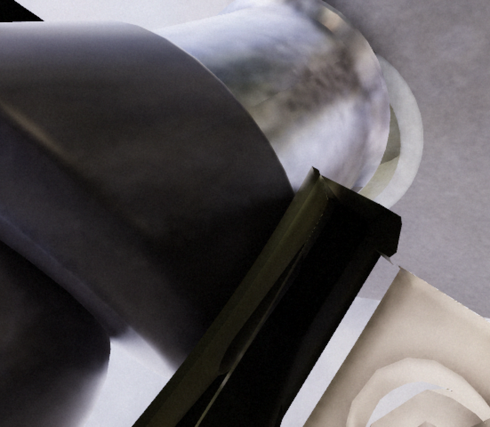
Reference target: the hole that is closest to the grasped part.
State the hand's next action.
Shift the grasped part 8.9 mm toward the bottom of the picture and 9.3 mm further from the camera. Then guide it straight in.

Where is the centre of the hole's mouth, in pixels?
(315, 146)

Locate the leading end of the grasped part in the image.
(278, 123)

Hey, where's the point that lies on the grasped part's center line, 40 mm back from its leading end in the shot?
(57, 264)

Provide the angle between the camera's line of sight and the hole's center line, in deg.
38°

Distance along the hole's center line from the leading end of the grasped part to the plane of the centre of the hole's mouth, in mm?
17.6 mm

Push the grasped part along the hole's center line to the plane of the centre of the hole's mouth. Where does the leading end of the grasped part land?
(319, 97)

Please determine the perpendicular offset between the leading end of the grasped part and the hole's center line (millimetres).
12.9 mm
